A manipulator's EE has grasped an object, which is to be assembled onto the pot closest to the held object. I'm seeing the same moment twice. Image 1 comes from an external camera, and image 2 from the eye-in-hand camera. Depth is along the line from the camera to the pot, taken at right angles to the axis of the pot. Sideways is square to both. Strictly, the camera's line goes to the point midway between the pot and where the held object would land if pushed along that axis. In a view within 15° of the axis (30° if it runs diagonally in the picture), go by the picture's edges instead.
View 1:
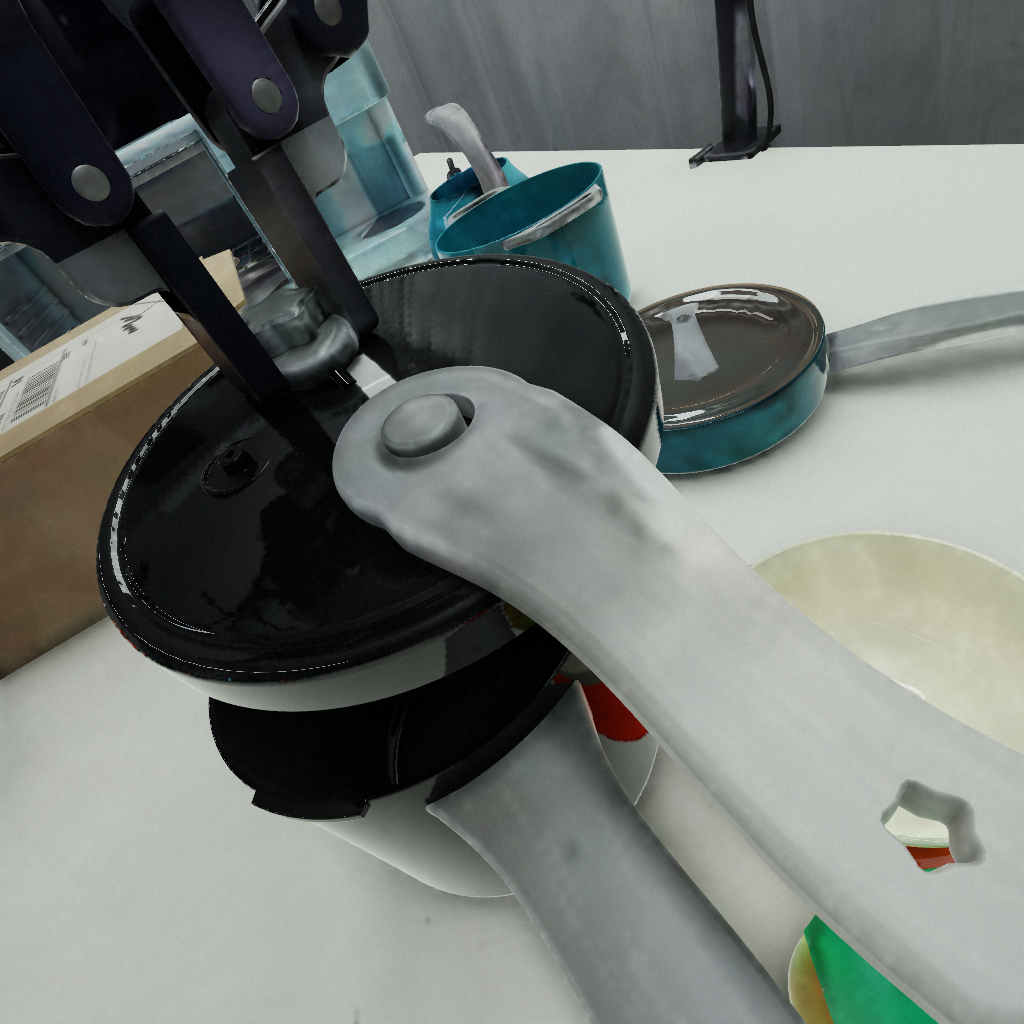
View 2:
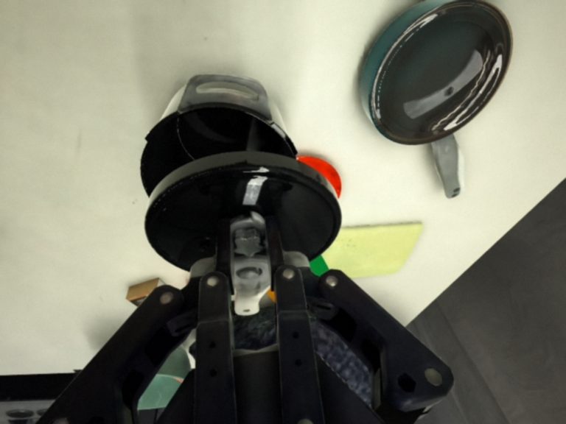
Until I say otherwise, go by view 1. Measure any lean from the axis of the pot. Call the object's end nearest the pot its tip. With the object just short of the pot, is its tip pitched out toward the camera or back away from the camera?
Back away from the camera

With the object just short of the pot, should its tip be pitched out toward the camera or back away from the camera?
Out toward the camera

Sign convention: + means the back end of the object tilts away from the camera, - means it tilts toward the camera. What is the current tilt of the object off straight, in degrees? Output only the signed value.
-9

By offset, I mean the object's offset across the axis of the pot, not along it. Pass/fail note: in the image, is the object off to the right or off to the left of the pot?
Off to the right

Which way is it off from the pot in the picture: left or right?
Right

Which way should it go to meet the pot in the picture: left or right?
Left
